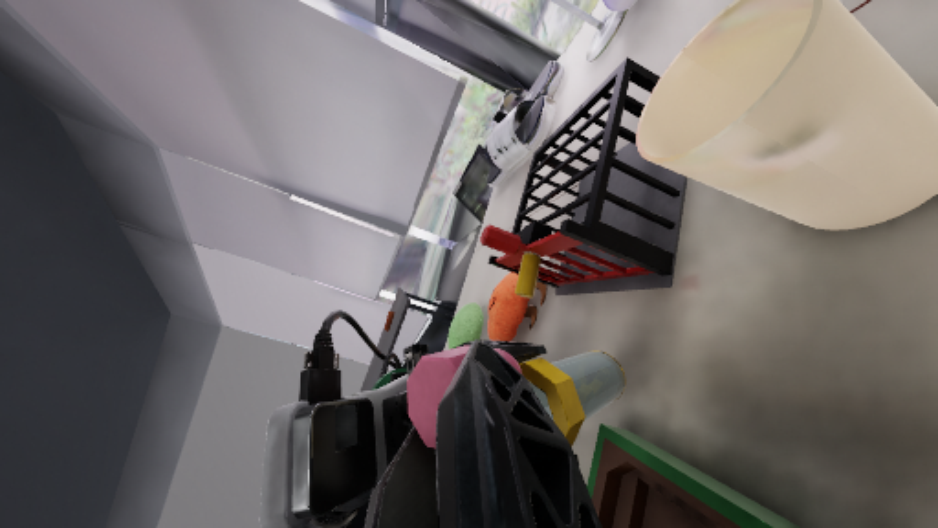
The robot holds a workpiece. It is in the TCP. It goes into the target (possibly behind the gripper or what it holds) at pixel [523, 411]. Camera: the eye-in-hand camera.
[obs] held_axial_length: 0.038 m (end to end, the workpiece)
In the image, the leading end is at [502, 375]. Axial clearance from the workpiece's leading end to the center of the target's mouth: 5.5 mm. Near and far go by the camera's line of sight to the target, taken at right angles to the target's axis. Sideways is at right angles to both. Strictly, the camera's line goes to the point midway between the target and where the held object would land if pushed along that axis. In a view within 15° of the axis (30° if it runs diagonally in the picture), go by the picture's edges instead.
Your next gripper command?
Swing the workpiece's back end 4 degrees toward the top of the picture and 3 degrees away from the viewer, pivoting on its leading end. Shift the workpiece 15.1 mm toward the bottom of the picture. Then push it straight in.

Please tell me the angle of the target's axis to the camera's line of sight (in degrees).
37 degrees

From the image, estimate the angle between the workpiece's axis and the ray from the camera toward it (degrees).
35 degrees

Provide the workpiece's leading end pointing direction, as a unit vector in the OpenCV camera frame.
[0.62, 0.06, 0.78]

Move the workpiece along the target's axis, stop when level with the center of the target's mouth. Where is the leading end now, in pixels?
[510, 372]

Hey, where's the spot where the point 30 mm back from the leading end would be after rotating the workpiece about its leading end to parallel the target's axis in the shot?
[447, 390]
